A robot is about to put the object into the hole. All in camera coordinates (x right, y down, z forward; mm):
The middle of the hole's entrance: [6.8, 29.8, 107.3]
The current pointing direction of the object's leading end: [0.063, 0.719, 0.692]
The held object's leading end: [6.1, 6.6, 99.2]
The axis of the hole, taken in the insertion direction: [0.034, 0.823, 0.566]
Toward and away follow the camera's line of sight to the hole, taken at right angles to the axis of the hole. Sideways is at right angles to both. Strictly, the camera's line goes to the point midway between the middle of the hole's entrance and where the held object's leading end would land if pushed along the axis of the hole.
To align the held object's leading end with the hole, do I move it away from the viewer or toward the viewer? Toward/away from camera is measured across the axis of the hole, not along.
Toward
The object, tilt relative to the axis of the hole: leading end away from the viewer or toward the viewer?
Away
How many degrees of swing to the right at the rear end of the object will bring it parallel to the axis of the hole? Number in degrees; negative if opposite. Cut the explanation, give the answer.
1.2
